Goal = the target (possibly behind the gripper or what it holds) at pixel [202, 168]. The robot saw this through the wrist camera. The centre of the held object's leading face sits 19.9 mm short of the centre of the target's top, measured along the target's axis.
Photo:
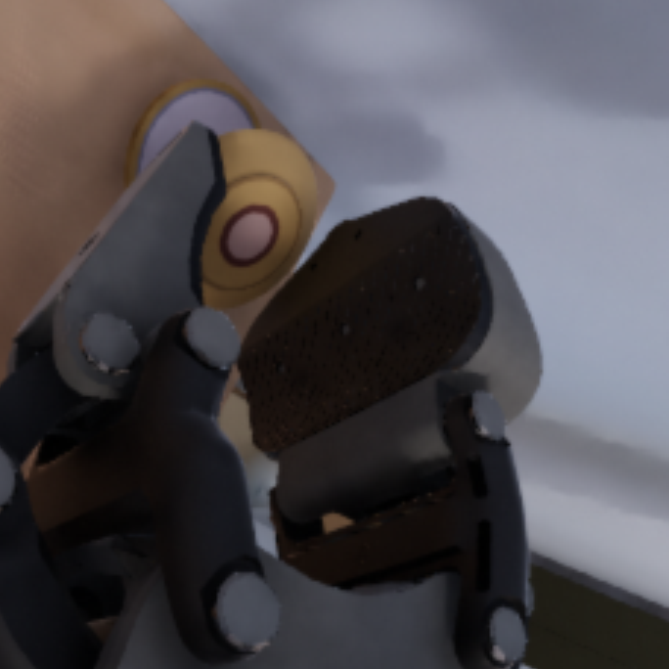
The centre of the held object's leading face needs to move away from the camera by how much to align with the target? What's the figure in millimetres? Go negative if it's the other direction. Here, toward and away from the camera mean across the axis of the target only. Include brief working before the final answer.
Leading end at [235, 223], target at [202, 168]
Gap along the axis ≈ 19.9 mm
Pushed straight on, it lands at [169, 206]
Its miss has a component of 23.7 px towards the camera
Scale that way ≈ 3.58 px/mm
Offset = 23.7 / 3.58 = 6.6 mm
=> +6.6
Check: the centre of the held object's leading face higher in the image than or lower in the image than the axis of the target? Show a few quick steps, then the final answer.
Leading end at [235, 223], target at [202, 168]
Gap along the axis ≈ 19.9 mm
Pushed straight on, it lands at [169, 206]
Its miss has a component of 44.7 px down in the image
Scale that way ≈ 4.75 px/mm
Offset = 44.7 / 4.75 = 9.4 mm
=> lower
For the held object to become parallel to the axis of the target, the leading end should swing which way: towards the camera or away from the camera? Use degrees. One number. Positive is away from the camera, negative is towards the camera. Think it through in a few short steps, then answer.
Leading end at [235, 223]
10 mm back along its center line: [262, 246]
If it were straight, that would be at [273, 233]
The difference has a component of 5.2 px towards the camera
At about 3.73 px/mm, that's 5.2 / 3.73 = 1.4 mm
Its tail end leans asin(1.4 / 10) = 8° that way, so its leading end points away from the camera
=> -8
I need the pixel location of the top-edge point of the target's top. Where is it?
[222, 81]
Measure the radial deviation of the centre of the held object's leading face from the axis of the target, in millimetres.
11.5
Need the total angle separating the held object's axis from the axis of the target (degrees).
18
